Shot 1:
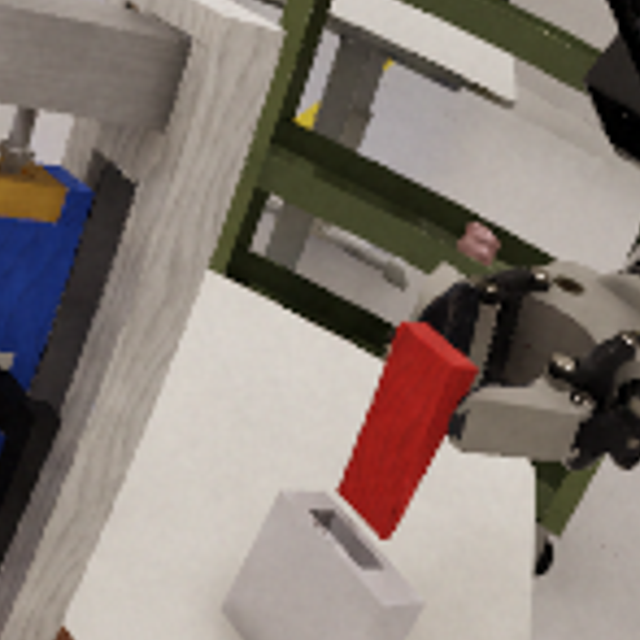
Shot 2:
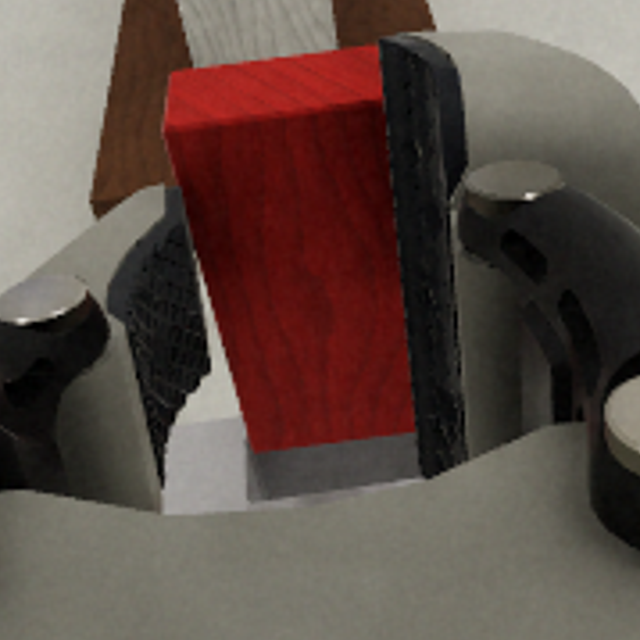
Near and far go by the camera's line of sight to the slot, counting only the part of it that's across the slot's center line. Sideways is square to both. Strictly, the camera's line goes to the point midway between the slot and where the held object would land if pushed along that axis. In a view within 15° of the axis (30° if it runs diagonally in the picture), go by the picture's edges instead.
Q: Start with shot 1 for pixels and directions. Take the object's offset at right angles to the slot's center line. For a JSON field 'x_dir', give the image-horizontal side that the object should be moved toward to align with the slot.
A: left
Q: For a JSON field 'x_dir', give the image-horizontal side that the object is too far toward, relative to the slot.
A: right
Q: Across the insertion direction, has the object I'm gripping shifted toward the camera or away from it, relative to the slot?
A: It has shifted away from the camera.
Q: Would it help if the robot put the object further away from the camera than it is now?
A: No
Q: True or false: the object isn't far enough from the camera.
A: False
